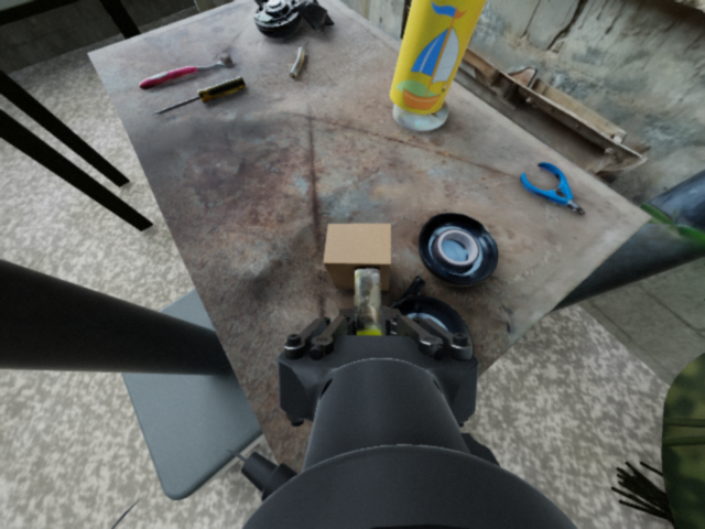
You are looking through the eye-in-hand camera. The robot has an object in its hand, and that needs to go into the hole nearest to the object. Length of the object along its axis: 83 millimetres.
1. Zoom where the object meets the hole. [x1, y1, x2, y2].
[280, 220, 410, 350]
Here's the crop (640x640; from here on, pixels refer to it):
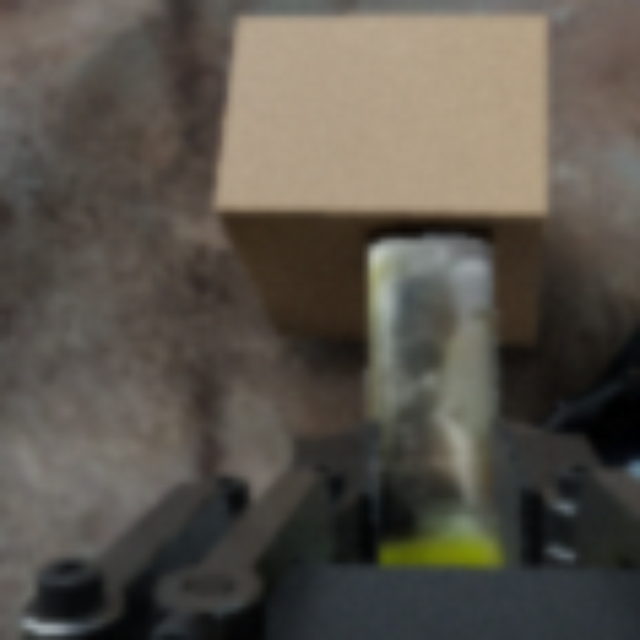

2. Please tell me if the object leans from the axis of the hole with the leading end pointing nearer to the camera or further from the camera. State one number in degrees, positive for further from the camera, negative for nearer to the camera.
+7

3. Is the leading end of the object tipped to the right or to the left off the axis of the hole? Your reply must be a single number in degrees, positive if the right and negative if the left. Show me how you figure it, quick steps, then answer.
Leading end at (428, 248)
50 mm back along its center line: (437, 489)
If it were straight, that would be at (417, 497)
The difference has a component of 19.5 px to the right
At about 5.5 px/mm, that's 19.5 / 5.5 = 3.5 mm
Its back end leans asin(3.5 / 50) = 4° that way, so its leading end points to the left
So: -4
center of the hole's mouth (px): (429, 239)
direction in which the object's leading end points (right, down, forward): [0.00, -0.85, 0.52]
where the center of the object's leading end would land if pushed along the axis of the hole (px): (429, 230)
